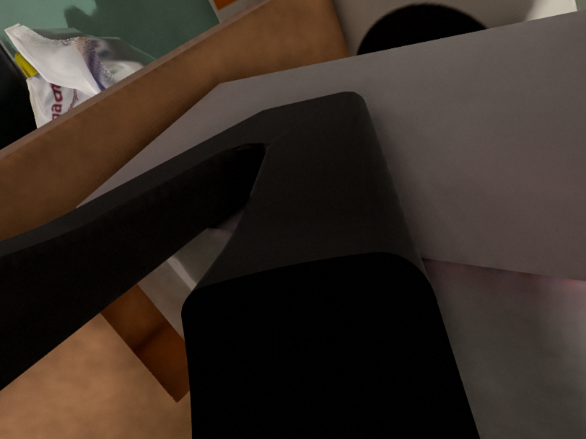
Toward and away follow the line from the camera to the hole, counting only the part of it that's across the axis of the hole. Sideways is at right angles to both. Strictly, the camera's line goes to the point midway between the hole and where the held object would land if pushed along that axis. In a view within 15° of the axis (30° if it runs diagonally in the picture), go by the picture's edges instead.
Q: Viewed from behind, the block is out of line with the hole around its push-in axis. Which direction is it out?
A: Counterclockwise
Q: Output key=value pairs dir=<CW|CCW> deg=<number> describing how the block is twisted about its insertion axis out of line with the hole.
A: dir=CCW deg=3
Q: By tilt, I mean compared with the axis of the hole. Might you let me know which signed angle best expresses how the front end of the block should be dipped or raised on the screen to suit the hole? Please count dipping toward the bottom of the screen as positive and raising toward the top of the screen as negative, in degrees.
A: -9°
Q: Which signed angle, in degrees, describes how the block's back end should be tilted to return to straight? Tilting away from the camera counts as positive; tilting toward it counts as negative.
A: -9°
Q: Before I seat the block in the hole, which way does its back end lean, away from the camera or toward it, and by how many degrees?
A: Away from the camera, by 9 degrees.
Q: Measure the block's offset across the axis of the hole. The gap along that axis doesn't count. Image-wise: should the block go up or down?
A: Down
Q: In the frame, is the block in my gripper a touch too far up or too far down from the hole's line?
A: up
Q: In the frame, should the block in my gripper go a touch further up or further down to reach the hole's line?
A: down
